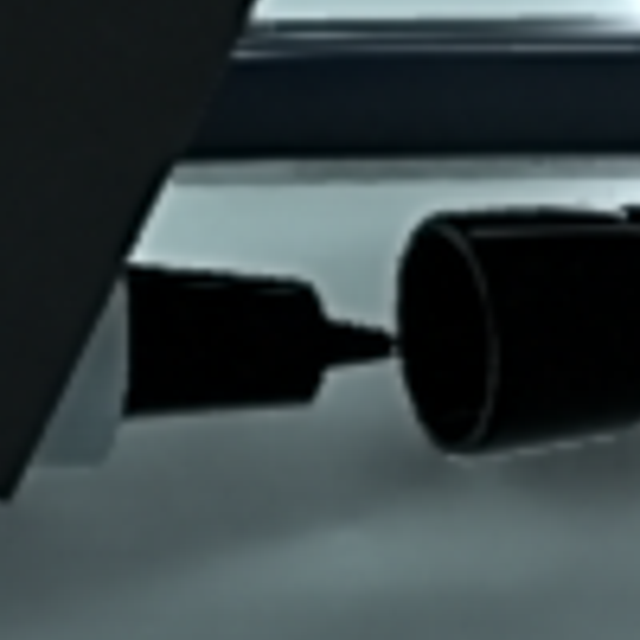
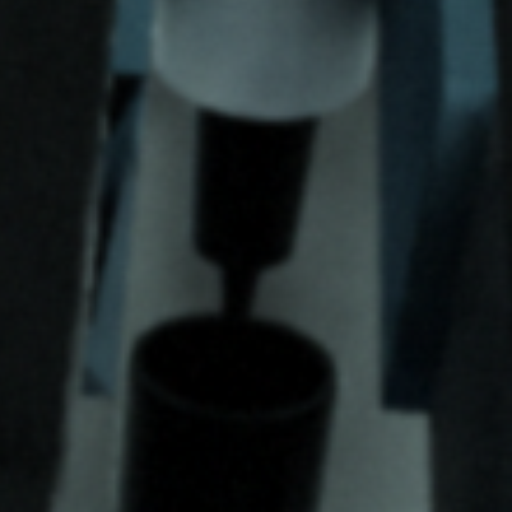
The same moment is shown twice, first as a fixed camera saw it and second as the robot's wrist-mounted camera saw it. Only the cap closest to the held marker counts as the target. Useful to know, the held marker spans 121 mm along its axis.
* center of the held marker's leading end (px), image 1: (389, 344)
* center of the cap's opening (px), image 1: (442, 337)
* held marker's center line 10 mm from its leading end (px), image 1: (242, 342)
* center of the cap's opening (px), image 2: (234, 364)
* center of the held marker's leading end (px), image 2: (235, 312)
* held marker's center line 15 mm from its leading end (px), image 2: (255, 125)
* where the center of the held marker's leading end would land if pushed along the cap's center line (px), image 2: (229, 364)
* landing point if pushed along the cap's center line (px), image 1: (445, 338)
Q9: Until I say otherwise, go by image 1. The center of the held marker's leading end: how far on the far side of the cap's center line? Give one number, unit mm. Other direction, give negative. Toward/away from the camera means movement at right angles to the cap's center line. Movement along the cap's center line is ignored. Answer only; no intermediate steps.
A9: -0.3
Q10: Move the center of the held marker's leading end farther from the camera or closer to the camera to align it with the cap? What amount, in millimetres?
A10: 0.3 mm farther
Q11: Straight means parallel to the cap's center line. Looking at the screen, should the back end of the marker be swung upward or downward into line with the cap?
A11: downward
